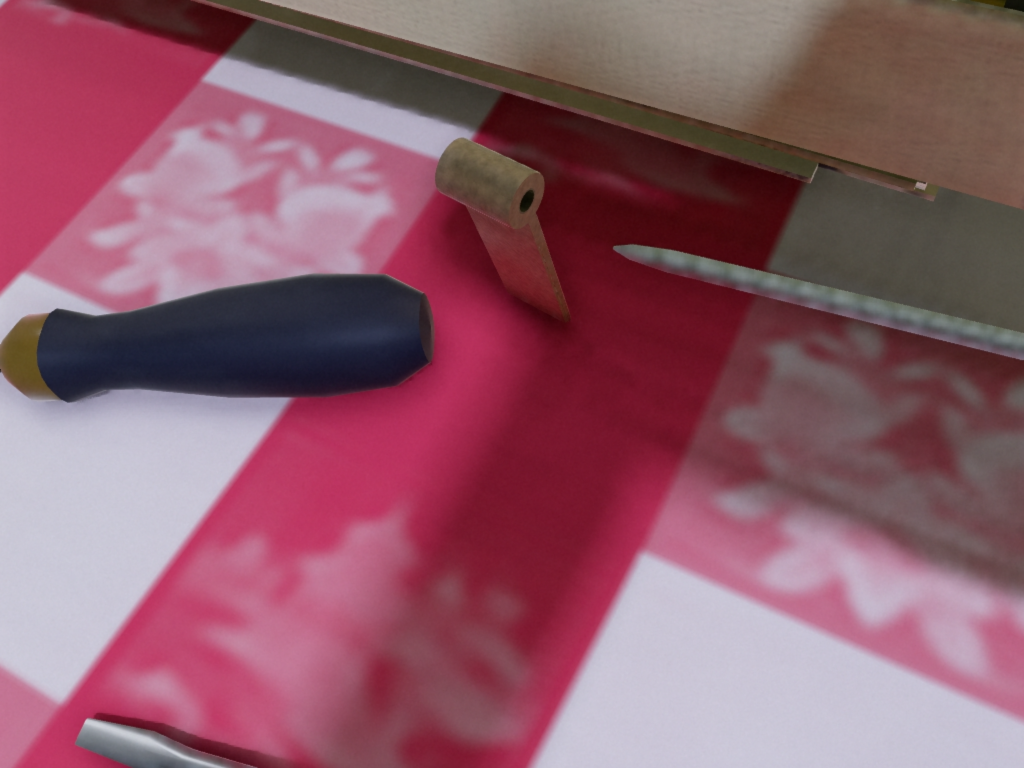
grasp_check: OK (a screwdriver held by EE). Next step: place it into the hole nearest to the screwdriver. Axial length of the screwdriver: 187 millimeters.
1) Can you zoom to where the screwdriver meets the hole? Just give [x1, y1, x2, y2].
[460, 120, 750, 410]
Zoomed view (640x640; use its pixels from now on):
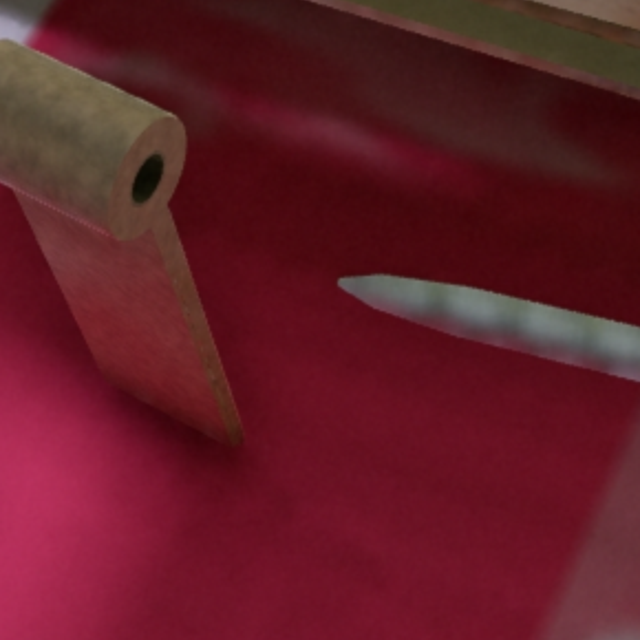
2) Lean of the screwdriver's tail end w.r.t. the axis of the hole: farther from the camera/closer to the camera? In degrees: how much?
1° farther
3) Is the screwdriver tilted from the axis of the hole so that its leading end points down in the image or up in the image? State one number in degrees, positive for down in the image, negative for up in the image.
11
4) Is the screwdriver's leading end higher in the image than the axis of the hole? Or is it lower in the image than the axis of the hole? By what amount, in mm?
0.8 mm lower
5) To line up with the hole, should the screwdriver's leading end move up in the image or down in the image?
Up
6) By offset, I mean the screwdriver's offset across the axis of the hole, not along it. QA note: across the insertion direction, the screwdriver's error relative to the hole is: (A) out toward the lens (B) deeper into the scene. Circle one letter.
B
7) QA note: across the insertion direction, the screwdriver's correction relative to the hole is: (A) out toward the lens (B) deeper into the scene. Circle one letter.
A
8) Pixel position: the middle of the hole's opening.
(147, 179)
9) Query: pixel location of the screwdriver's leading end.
(339, 281)
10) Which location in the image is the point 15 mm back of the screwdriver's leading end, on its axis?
(493, 319)
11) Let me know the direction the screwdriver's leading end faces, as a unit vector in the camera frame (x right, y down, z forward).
[-0.88, -0.28, 0.39]
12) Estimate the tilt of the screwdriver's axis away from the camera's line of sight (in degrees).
70
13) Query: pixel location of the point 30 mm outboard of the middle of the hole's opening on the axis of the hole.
(418, 309)
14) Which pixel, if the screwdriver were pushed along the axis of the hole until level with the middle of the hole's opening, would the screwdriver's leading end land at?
(150, 190)
